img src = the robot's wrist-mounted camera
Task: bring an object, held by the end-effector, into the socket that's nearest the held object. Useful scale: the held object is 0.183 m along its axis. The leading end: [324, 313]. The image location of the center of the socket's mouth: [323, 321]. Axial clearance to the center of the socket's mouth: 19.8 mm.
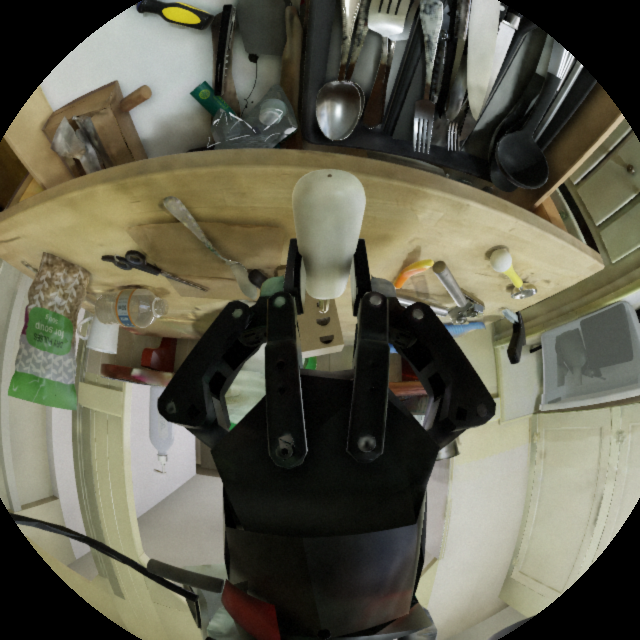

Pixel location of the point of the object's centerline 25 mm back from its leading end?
[324, 305]

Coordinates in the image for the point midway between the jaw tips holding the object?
[326, 250]

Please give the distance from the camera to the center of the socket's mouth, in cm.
27.2 cm

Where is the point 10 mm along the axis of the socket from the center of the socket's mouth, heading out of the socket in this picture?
[323, 319]

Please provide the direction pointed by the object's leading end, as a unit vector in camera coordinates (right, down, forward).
[0.00, 0.24, 0.97]

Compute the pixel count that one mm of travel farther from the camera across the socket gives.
0.9

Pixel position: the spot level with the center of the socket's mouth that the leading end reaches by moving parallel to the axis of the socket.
[324, 318]

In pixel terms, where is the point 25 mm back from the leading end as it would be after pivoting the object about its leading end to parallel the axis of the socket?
[324, 304]

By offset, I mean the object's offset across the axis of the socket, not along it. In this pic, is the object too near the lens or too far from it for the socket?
Too far

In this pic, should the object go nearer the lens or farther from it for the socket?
Nearer

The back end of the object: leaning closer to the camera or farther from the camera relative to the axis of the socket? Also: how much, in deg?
3° closer
